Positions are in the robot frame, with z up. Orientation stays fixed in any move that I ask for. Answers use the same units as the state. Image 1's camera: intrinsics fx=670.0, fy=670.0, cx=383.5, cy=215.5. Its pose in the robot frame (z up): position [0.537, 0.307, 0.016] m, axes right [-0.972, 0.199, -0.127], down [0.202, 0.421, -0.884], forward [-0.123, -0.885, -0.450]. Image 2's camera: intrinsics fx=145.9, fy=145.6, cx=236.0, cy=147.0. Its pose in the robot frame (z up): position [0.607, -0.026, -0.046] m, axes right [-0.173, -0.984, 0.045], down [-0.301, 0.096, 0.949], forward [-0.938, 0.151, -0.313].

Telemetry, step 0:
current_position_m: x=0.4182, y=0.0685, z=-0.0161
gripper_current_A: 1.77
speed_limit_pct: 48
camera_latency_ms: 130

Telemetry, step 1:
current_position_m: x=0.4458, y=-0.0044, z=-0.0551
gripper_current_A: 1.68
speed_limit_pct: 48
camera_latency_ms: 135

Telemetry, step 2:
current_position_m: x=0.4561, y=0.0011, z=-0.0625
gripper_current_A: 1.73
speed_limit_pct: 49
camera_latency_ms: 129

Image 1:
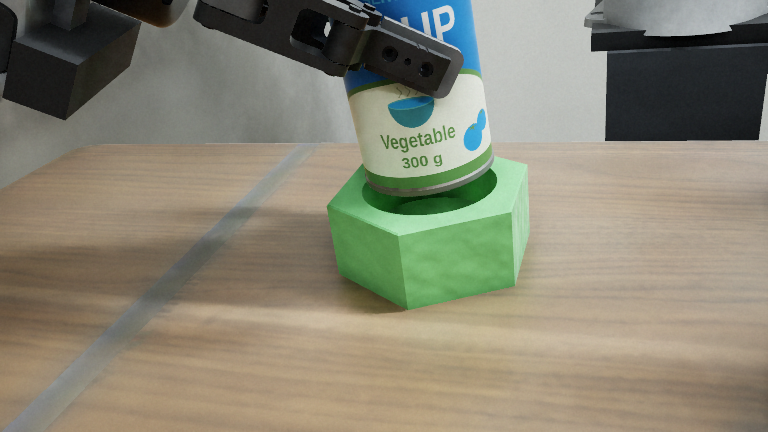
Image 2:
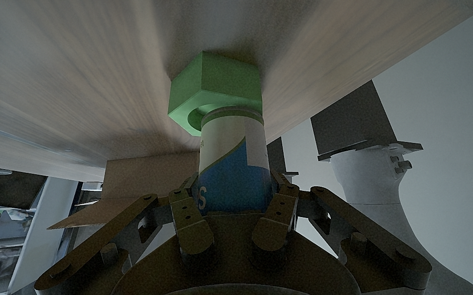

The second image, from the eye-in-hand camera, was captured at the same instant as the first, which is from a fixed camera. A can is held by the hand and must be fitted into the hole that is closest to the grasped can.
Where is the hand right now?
x=0.4561, y=0.0011, z=-0.0625
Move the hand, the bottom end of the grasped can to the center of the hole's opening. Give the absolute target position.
x=0.4602, y=0.0136, z=-0.0662
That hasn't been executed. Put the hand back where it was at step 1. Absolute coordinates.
x=0.4458, y=-0.0044, z=-0.0551
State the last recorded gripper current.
1.73 A
